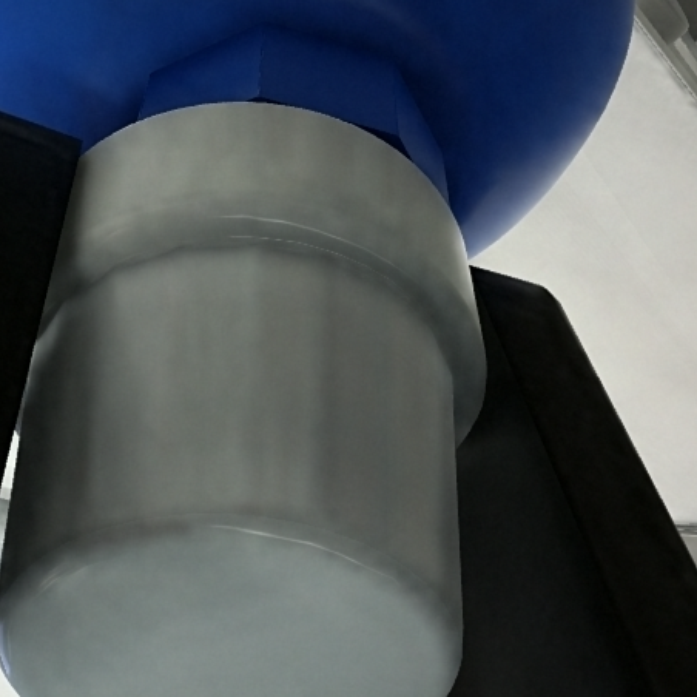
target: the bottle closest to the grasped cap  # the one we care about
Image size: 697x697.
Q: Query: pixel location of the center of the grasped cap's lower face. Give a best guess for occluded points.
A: (245, 283)

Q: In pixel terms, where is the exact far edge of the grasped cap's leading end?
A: (238, 430)

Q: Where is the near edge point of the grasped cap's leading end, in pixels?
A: (253, 96)

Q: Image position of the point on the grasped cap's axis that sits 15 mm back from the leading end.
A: (231, 497)

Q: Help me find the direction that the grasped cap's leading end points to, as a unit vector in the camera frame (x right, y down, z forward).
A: [0.05, -0.60, 0.80]

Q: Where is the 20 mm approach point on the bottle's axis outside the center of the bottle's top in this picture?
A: (264, 549)

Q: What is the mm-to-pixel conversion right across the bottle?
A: 17.7

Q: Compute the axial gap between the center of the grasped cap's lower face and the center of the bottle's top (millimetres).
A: 0.9

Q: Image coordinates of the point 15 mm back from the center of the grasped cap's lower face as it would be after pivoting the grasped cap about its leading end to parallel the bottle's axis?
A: (230, 498)

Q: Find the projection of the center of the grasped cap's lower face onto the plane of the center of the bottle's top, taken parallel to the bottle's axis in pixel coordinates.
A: (246, 273)

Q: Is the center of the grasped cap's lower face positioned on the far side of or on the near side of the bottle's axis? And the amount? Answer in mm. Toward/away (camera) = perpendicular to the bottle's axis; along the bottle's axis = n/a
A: 2.1 mm to the far side

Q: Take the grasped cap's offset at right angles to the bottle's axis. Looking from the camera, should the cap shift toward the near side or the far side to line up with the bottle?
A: Near side

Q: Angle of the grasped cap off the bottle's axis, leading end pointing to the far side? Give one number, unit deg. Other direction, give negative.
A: 0

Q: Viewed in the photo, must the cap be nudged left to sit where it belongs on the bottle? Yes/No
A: No

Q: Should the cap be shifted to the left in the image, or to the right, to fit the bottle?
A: It should be shifted to the right.

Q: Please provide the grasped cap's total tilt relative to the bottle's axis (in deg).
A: 1
